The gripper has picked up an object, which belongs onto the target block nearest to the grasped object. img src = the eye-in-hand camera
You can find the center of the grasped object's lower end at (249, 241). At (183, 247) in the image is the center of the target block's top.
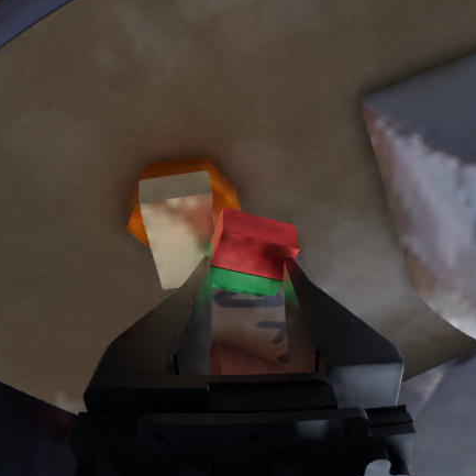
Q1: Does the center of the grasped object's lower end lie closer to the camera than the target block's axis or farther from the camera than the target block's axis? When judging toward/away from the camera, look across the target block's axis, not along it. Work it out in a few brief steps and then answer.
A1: Leading end at (249, 241), target block at (183, 247)
Gap along the axis ≈ 4.6 mm
Pushed straight on, it lands at (247, 233)
Its miss has a component of 2.6 px closer to the camera
Scale that way ≈ 1.54 px/mm
Offset = 2.6 / 1.54 = 1.7 mm
So: Closer
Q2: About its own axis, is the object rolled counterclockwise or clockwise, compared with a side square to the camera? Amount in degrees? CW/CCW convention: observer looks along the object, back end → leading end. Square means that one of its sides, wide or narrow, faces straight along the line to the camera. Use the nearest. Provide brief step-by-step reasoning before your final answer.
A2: Across its leading end, its midline runs from (213, 232) to (283, 249)
Square to the camera, that would run from (212, 243) to (285, 238)
So it's rolled about 21° clockwise
So: 21 degrees clockwise
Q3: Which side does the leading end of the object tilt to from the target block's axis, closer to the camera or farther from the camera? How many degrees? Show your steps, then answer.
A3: If it were straight, the object would be seen about 49° from end-on
It's seen about 39° from end-on
Its back end leans 49 - 39 = 10° closer to the camera, so its leading end points farther from the camera
So: 10 degrees farther
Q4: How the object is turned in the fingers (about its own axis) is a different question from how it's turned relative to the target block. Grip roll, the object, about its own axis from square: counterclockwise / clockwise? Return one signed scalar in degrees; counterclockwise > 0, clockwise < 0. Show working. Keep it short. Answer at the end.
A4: Across its leading end, its midline runs from (213, 232) to (283, 249)
Square in the fingers, that would run from (212, 242) to (285, 239)
So it's rolled about 20° clockwise
So: -20
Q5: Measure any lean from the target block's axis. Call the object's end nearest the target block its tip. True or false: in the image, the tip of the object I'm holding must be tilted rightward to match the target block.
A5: False
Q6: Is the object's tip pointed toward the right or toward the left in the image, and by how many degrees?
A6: Toward the right, 8°
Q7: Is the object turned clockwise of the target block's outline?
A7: Yes.
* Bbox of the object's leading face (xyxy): [204, 206, 295, 271]
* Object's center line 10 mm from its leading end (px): (250, 256)
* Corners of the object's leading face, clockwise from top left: (222, 206), (295, 224), (272, 271), (204, 257)
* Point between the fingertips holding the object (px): (250, 268)
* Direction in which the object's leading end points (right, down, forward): [-0.12, -0.67, 0.74]
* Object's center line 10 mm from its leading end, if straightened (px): (253, 259)
